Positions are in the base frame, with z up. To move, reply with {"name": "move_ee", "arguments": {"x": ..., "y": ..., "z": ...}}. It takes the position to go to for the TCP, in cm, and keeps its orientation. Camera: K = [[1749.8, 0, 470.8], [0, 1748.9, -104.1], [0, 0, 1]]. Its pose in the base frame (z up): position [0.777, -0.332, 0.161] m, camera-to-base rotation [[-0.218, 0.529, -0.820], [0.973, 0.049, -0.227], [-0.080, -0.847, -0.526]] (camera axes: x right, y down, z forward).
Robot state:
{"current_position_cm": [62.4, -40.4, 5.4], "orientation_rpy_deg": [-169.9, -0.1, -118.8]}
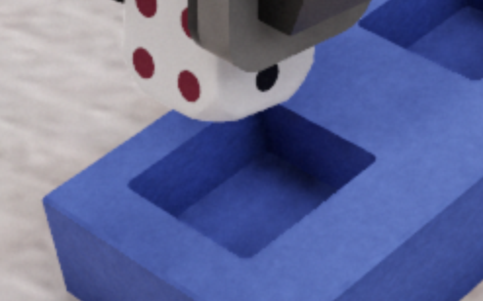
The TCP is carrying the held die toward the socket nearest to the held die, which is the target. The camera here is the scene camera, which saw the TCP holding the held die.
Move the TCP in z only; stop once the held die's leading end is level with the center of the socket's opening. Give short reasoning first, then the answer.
Now at [62.4, -40.4, 5.4]
Move by [0.0, 0.0, -1.1]
x: 62.4 + 0.0 = 62.4
y: -40.4 + 0.0 = -40.4
z: 5.4 - 1.1 = 4.3
Final answer: {"name": "move_ee", "arguments": {"x": 62.4, "y": -40.4, "z": 4.3}}
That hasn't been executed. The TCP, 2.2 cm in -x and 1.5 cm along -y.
{"name": "move_ee", "arguments": {"x": 60.2, "y": -41.9, "z": 5.4}}
